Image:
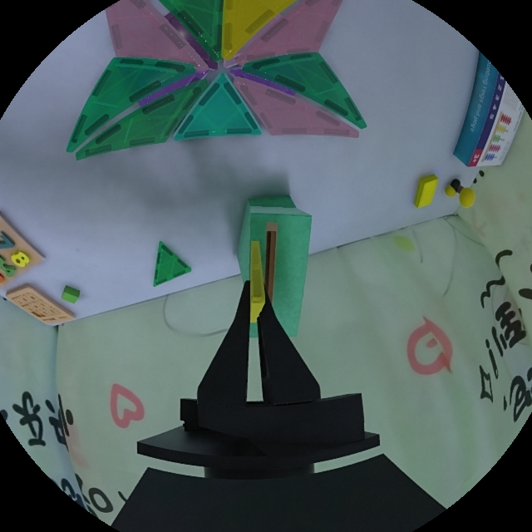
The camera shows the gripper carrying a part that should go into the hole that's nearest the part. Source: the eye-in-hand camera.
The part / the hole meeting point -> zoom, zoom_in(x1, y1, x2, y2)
zoom_in(140, 180, 370, 410)
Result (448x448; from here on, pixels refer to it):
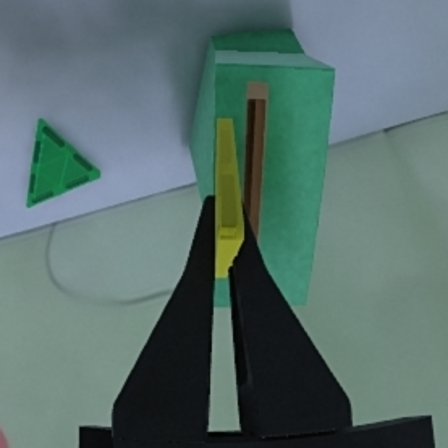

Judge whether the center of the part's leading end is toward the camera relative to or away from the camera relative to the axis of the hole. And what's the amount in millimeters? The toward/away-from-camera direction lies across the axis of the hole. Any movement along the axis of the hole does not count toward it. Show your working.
Leading end at (222, 204), hole at (252, 184)
Gap along the axis ≈ 12.3 mm
Pushed straight in, it lands at (221, 190)
Its miss has a component of 2.1 px away from the camera
Scale that way ≈ 2.17 px/mm
Offset = 2.1 / 2.17 = 1.0 mm
=> Away, 1.0 mm

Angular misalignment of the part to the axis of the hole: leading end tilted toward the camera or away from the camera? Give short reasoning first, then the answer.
If it were straight, the part would be seen about 27° from end-on
It's seen about 30° from end-on
Its back end leans 30 - 27 = 3° away from the camera, so its leading end points toward the camera
=> Toward

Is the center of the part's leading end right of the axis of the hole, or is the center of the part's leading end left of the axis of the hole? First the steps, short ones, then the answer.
Leading end at (222, 204), hole at (252, 184)
Gap along the axis ≈ 12.3 mm
Pushed straight in, it lands at (221, 190)
Its miss has a component of 31.7 px left
Scale that way ≈ 2.38 px/mm
Offset = 31.7 / 2.38 = 13.3 mm
=> Left

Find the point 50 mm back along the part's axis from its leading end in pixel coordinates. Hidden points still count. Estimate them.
(224, 290)

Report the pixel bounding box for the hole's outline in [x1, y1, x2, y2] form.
[241, 98, 266, 257]
